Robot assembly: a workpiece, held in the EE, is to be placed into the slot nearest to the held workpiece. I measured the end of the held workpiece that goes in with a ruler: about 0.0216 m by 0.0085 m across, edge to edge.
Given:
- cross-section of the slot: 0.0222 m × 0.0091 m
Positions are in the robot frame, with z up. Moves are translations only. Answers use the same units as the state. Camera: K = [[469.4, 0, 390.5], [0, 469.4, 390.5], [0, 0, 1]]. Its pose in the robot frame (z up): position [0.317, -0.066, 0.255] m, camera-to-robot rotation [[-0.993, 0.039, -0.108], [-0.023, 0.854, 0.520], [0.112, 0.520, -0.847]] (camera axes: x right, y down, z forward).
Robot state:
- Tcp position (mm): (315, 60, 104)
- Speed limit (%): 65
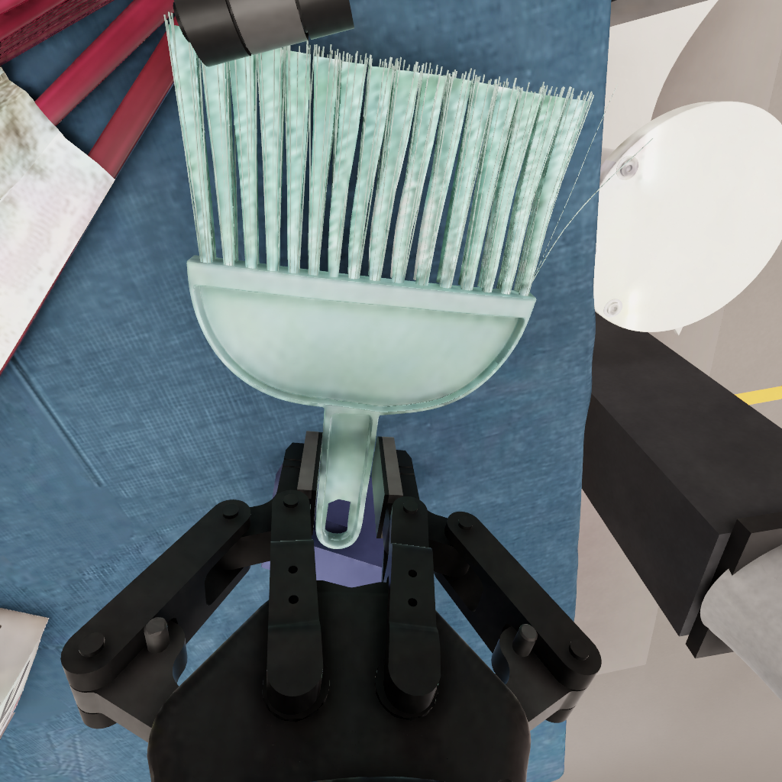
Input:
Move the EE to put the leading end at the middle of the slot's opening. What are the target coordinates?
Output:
(317, 61, 94)
